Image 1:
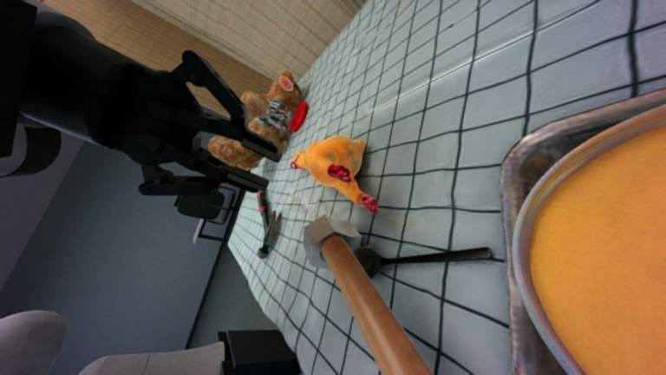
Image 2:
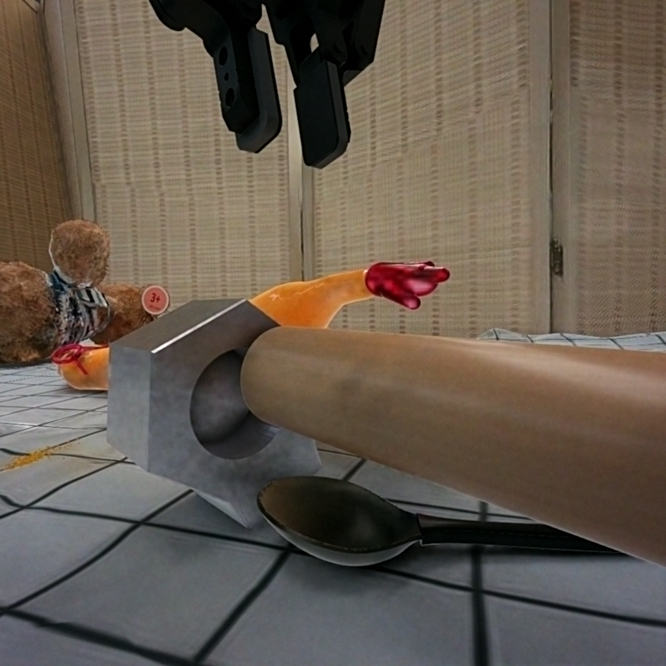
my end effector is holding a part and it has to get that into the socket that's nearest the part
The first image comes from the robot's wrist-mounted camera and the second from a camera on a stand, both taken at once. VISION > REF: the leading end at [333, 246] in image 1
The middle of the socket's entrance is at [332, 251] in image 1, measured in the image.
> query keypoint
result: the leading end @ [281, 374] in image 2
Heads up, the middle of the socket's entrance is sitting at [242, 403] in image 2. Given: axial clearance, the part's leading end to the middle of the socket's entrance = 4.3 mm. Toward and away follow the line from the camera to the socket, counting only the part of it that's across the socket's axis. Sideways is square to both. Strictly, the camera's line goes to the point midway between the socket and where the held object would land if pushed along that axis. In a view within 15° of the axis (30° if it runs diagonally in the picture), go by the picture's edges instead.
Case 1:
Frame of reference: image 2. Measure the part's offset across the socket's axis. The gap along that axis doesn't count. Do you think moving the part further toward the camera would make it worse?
No
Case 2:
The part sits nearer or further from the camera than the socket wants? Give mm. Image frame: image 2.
Further, 7.0 mm.
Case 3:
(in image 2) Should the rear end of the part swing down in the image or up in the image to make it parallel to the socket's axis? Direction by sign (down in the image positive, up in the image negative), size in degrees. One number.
-1
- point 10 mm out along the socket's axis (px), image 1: [335, 257]
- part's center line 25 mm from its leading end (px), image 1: [342, 262]
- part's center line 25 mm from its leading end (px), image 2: [342, 387]
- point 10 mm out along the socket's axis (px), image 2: [263, 409]
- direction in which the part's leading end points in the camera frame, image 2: [-0.66, -0.05, 0.75]
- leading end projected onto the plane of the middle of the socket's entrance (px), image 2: [272, 372]
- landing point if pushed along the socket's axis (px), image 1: [331, 243]
